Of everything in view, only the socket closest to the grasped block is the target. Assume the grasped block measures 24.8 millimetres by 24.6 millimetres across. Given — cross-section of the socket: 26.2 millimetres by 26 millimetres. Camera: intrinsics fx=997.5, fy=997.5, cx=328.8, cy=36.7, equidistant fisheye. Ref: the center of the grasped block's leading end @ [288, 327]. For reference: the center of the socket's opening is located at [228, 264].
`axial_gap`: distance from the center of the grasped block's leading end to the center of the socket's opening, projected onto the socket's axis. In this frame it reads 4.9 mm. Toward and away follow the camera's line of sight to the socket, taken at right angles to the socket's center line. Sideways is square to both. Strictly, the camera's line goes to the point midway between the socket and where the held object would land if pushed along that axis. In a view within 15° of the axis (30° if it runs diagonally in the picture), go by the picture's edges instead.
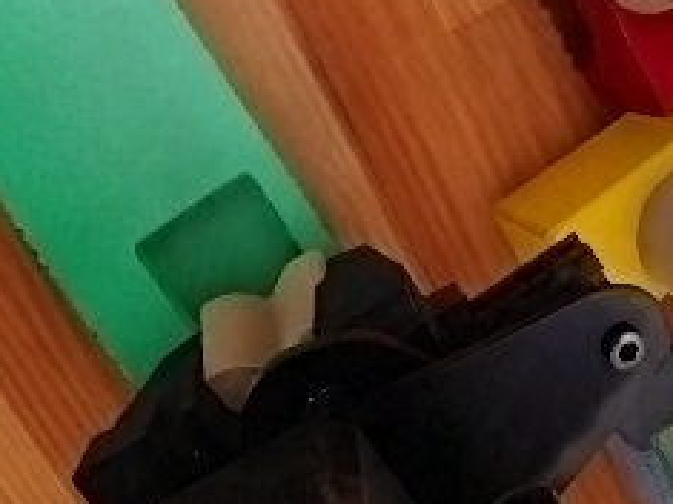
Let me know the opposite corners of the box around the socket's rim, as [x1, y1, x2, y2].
[129, 167, 323, 356]
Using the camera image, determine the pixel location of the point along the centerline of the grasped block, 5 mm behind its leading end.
[291, 340]
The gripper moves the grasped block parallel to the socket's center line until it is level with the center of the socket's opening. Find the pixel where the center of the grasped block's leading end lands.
[283, 319]
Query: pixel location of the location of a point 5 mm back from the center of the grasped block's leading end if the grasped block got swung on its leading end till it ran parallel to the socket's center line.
[294, 336]
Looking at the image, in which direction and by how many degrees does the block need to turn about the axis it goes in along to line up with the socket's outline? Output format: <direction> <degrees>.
counterclockwise 3.9
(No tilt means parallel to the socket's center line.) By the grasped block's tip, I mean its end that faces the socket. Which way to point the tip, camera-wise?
Away from the camera.
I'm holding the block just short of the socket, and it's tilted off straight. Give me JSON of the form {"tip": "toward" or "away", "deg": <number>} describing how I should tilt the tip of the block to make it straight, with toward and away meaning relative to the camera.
{"tip": "away", "deg": 6.8}
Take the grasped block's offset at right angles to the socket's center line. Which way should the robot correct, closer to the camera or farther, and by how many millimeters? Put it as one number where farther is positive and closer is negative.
-15 mm
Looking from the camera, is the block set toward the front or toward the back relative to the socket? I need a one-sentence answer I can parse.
It is set toward the back.
